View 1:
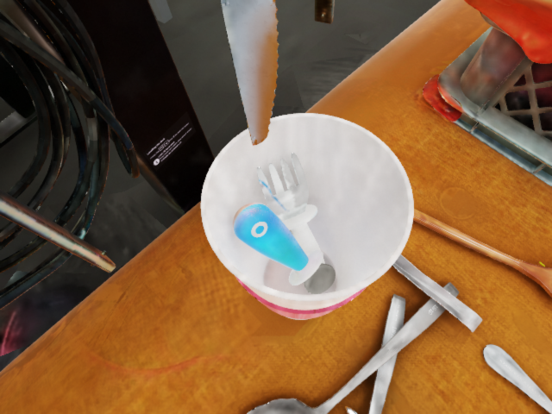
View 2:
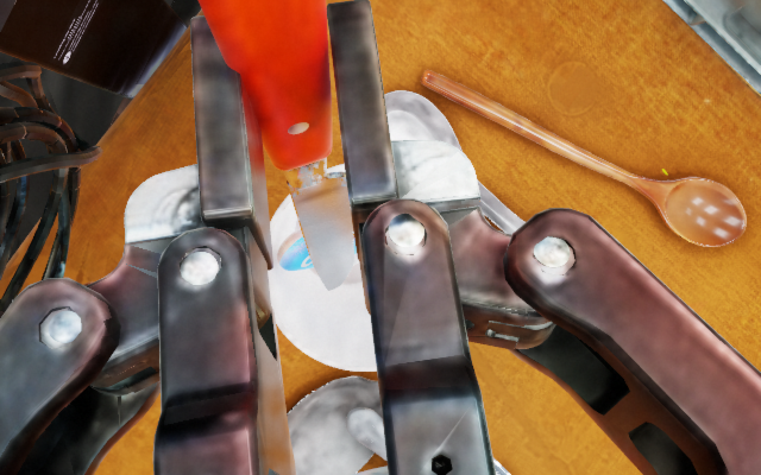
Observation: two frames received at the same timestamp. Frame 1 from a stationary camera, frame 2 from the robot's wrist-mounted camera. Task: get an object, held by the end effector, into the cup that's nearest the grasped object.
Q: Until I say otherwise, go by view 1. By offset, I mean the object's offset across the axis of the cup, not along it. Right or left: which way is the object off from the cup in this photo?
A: It's off to the left.

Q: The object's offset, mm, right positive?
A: -15 mm

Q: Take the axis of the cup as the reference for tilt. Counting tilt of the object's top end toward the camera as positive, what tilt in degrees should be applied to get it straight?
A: 23°
